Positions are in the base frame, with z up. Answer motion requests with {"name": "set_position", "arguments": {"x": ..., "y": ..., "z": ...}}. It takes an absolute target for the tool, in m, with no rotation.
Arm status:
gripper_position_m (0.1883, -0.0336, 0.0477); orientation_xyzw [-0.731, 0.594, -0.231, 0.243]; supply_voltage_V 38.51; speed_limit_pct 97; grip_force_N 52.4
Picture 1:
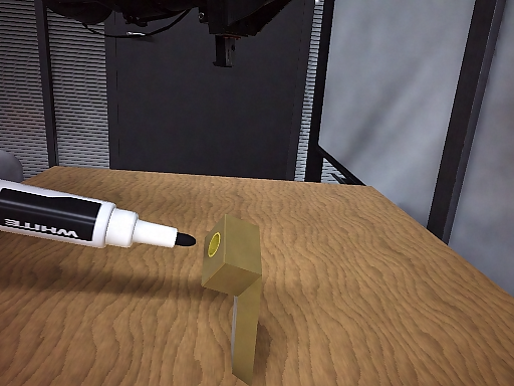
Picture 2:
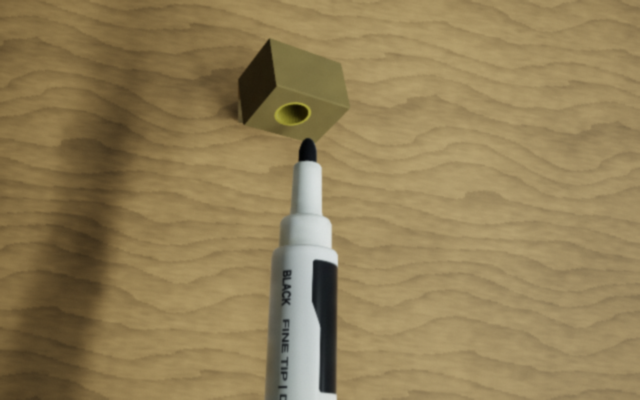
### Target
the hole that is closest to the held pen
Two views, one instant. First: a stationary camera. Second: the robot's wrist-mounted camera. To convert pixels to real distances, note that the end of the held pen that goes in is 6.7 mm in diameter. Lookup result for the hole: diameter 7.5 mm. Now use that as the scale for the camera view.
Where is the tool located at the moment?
(0.1883, -0.0336, 0.0477)
